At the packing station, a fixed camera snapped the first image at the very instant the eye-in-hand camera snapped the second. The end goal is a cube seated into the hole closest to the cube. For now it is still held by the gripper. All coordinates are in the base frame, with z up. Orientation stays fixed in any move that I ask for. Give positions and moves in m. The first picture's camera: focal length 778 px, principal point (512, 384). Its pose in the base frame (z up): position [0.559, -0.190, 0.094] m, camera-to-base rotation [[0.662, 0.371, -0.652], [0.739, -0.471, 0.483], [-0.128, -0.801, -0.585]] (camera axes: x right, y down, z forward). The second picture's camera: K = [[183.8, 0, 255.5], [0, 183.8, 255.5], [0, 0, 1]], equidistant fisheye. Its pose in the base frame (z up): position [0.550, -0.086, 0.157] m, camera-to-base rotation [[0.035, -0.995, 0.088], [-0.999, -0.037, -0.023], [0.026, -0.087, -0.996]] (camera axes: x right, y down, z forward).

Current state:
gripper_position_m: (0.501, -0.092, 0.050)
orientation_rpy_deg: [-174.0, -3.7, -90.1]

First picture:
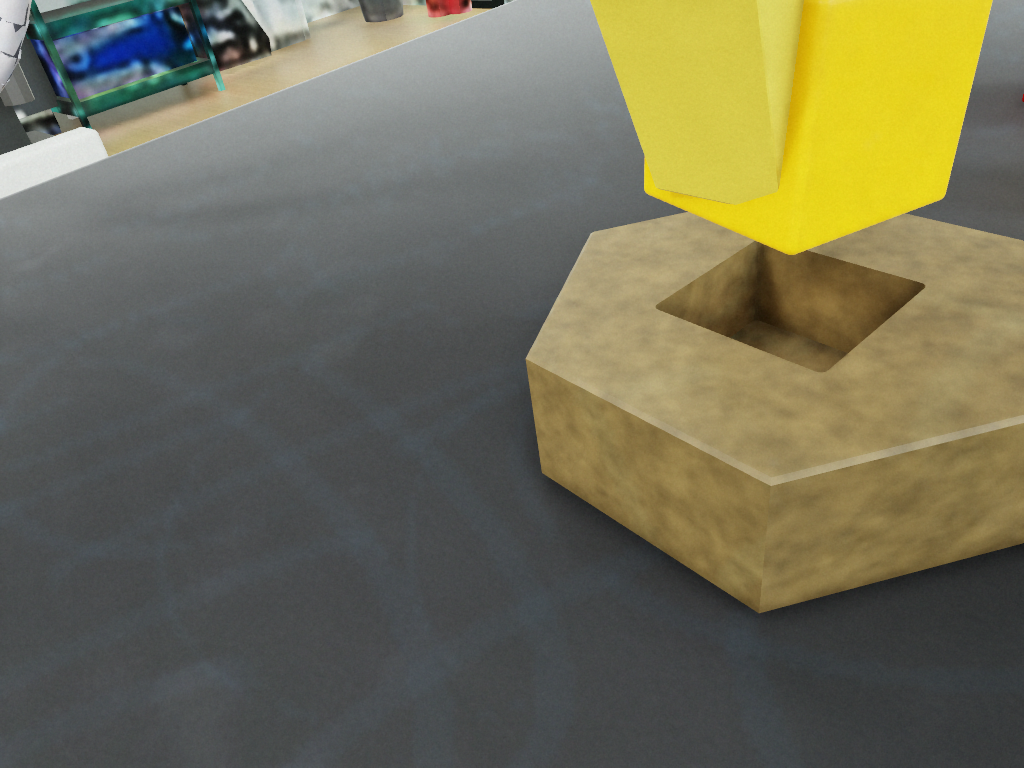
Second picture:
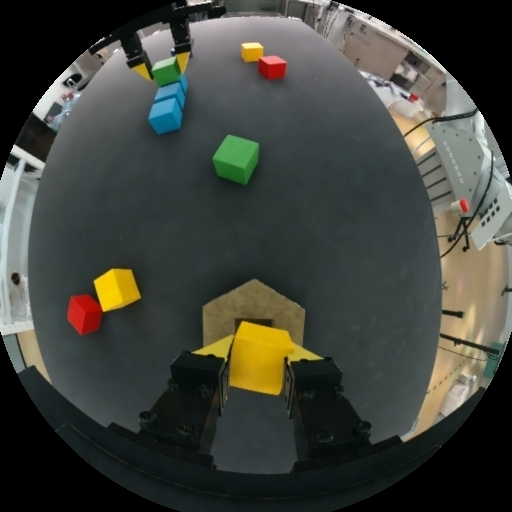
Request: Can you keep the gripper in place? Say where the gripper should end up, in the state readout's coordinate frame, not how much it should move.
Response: (0.501, -0.092, 0.050)
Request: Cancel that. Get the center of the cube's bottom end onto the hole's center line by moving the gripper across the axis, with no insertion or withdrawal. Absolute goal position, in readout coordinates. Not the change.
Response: (0.500, -0.088, 0.050)
